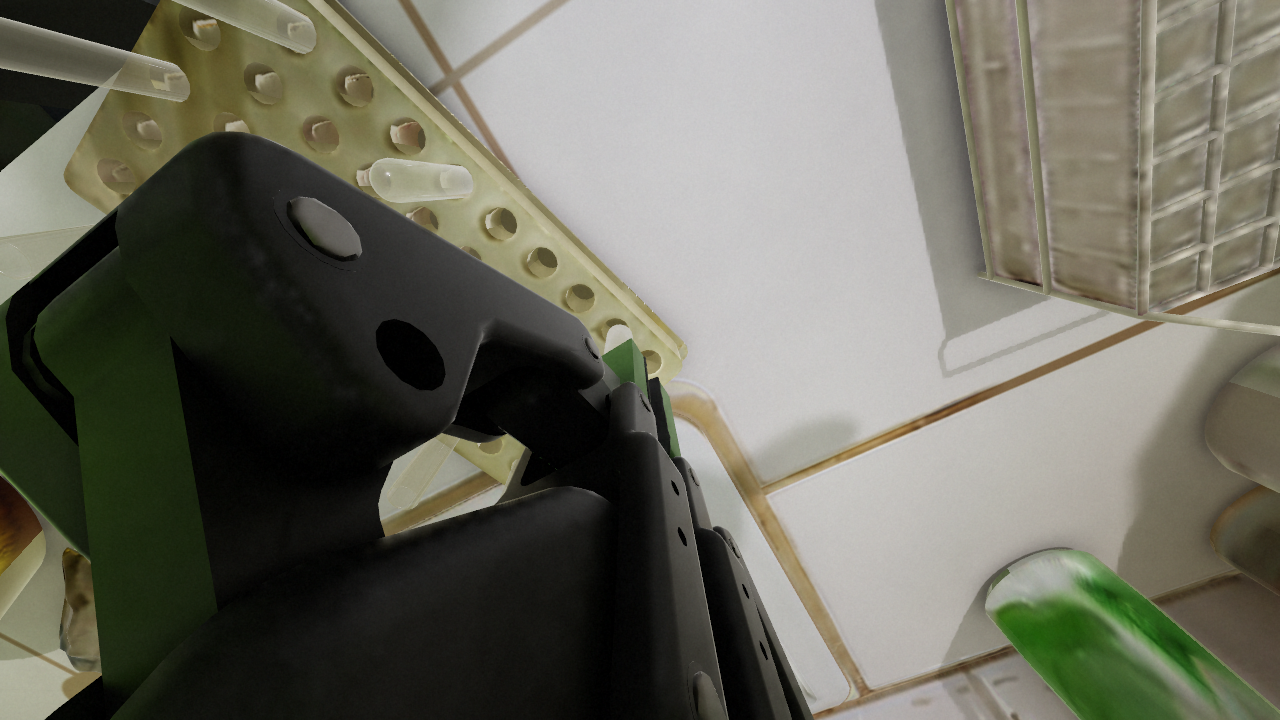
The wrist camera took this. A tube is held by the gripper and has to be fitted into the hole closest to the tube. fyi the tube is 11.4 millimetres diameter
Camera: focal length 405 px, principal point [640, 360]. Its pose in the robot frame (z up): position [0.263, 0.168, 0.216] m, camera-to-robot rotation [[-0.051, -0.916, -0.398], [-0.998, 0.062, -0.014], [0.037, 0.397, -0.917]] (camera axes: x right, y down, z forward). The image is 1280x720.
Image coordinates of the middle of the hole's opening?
[615, 331]
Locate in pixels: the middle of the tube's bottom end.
[619, 336]
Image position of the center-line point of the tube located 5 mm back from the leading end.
[619, 340]
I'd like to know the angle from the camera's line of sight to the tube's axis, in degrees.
20 deg
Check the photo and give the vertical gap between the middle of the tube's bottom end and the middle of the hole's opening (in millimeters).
1.4 mm
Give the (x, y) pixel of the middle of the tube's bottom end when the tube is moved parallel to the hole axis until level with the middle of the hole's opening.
[619, 335]
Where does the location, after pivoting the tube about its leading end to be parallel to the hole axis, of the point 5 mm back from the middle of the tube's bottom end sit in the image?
[619, 340]
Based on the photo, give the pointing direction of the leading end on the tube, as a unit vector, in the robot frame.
[-0.01, -0.02, -1.00]
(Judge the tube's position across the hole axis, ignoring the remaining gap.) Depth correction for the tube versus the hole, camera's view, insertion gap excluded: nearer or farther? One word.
nearer
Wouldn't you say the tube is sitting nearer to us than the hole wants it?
No
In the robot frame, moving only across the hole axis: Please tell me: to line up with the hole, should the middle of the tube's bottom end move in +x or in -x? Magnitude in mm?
+x, 1.9 mm
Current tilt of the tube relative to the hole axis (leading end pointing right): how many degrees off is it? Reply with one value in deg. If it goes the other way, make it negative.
1
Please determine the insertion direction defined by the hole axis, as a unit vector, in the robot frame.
[0.00, 0.00, -1.00]
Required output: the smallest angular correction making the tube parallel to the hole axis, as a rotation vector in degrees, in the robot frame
[1, -1, 0]
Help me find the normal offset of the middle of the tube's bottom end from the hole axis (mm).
2.5 mm
